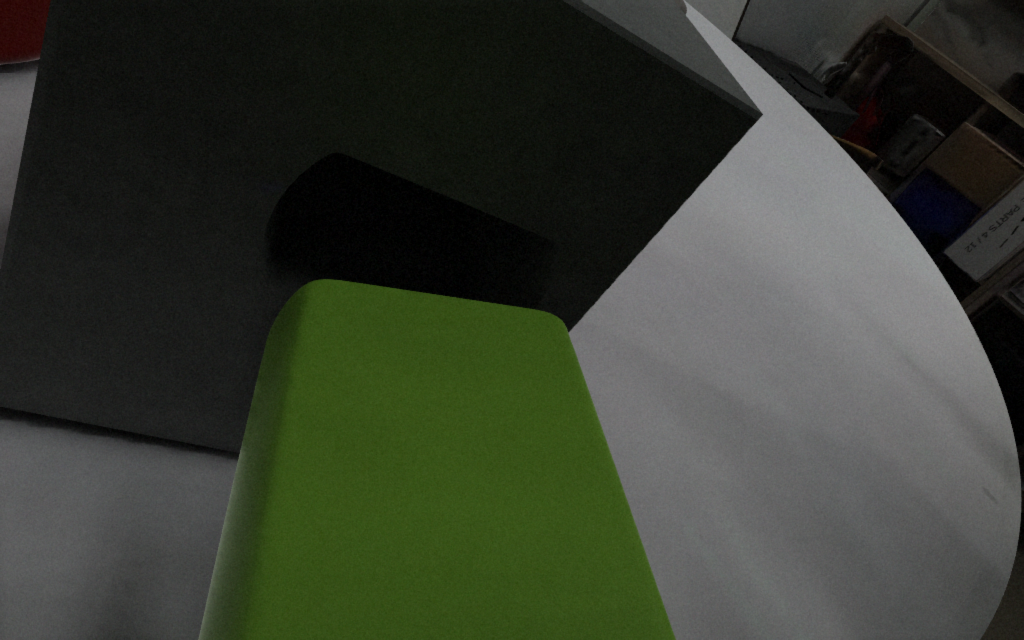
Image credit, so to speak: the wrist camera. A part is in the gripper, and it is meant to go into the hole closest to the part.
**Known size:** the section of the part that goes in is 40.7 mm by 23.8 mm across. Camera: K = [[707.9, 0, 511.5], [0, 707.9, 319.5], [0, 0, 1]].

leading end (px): (421, 362)
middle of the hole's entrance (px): (415, 266)
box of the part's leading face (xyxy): [266, 278, 567, 429]
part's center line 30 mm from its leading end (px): (434, 582)
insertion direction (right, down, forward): [-0.15, -0.70, 0.69]
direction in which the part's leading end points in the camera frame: [-0.14, -0.66, 0.74]
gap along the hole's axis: 19.5 mm
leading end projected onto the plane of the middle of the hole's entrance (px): (413, 263)
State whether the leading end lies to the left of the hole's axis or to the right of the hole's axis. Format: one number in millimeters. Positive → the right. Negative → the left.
-0.2
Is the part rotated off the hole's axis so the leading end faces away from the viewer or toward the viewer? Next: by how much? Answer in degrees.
away, 4°
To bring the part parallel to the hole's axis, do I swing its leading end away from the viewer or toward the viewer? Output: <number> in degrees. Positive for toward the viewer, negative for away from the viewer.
4
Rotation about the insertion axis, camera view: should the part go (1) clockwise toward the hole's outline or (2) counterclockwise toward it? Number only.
1
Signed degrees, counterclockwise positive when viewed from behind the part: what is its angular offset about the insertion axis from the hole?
+14
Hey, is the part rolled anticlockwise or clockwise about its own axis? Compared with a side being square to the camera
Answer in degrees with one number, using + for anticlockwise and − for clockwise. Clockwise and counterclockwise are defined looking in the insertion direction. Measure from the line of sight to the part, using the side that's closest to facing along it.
-15
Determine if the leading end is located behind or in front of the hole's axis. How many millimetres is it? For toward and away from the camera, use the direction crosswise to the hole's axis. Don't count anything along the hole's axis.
in front, 0.4 mm
